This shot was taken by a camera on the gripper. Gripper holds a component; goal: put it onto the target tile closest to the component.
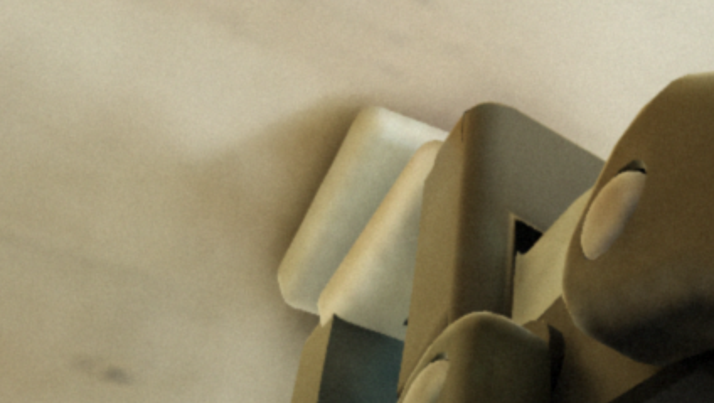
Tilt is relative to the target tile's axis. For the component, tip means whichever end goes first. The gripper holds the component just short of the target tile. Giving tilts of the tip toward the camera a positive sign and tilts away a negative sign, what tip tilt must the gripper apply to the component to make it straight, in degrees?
-6°
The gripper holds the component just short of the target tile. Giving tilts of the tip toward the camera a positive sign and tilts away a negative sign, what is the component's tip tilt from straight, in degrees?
+6°
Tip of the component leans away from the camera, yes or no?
No
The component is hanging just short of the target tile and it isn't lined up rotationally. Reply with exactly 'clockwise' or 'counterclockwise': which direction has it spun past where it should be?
clockwise
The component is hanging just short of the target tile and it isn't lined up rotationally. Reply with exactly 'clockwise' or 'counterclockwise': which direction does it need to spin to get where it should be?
counterclockwise
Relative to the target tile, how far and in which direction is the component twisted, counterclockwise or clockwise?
It's twisted 3° clockwise.
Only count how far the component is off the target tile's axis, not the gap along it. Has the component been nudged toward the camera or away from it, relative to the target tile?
Toward it
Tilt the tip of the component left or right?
Left
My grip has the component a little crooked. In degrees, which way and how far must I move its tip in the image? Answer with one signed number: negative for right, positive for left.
4°
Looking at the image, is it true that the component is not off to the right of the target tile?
No
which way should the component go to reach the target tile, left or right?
left
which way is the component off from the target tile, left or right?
right
